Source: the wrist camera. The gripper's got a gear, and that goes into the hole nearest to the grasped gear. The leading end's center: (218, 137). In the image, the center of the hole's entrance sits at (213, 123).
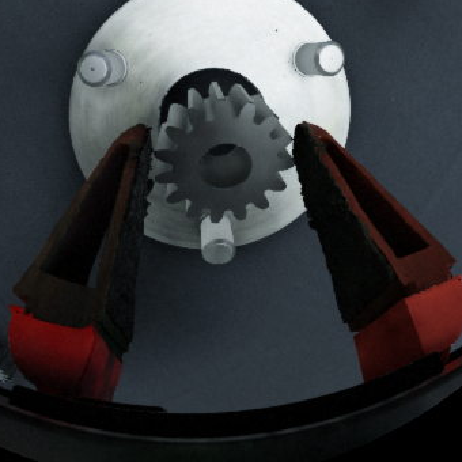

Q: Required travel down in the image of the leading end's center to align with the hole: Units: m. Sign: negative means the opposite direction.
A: 0.001
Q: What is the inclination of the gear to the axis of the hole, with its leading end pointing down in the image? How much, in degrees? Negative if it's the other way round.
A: -7.1
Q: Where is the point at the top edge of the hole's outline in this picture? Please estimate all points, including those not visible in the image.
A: (213, 68)
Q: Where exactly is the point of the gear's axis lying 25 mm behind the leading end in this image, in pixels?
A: (225, 167)
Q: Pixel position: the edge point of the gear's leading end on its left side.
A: (160, 137)
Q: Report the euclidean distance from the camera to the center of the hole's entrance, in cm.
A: 14.5 cm
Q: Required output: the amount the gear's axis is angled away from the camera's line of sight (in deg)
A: 21.9 degrees
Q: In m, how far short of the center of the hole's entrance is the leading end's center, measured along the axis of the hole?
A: Hard to tell when looking along the axis: probably 0.016 to 0.031 m. A look from the side would settle it.
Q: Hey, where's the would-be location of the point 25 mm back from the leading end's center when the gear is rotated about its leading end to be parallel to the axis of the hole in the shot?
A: (225, 157)
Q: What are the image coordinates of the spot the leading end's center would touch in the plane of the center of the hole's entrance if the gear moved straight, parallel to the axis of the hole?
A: (213, 122)
